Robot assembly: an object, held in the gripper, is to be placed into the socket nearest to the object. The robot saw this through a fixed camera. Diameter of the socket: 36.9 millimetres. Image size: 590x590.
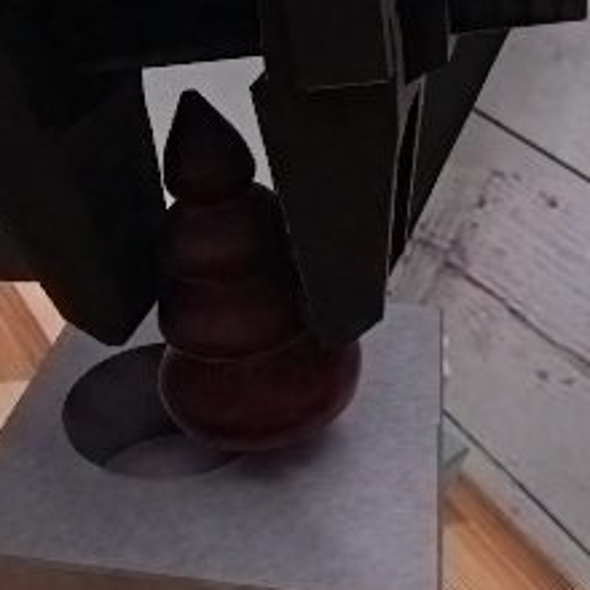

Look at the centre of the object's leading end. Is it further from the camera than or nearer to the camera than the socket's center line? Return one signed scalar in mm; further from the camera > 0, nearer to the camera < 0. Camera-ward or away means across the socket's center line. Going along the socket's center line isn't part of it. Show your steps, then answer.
Leading end at (269,400), socket at (169,403)
Gap along the axis ≈ 3.3 mm
Pushed straight in, it lands at (269,414)
Its miss has a component of 15.6 px nearer to the camera
Scale that way ≈ 3.74 px/mm
Offset = 15.6 / 3.74 = 4.2 mm
So: -4.2

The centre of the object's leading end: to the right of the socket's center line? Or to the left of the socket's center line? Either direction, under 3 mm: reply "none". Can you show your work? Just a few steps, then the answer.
Leading end at (269,400), socket at (169,403)
Gap along the axis ≈ 3.3 mm
Pushed straight in, it lands at (269,414)
Its miss has a component of 99.0 px to the right
Scale that way ≈ 5.72 px/mm
Offset = 99.0 / 5.72 = 17.3 mm
So: Right

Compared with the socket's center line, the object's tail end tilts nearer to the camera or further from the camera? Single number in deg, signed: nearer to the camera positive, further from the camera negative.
-6

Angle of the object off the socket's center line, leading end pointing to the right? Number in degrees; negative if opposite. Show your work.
Leading end at (269,400)
50 mm back along its center line: (193,108)
If it were straight, that would be at (270,112)
The difference has a component of 75.5 px to the left
At about 7.46 px/mm, that's 75.5 / 7.46 = 10.1 mm
Its tail end leans asin(10.1 / 50) = 12° that way, so its leading end points to the right
So: 12

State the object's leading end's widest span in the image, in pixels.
176

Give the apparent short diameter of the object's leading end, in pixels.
100

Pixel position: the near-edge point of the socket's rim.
(168,479)

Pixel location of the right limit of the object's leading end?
(355,381)

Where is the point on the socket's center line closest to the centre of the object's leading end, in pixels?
(168,389)
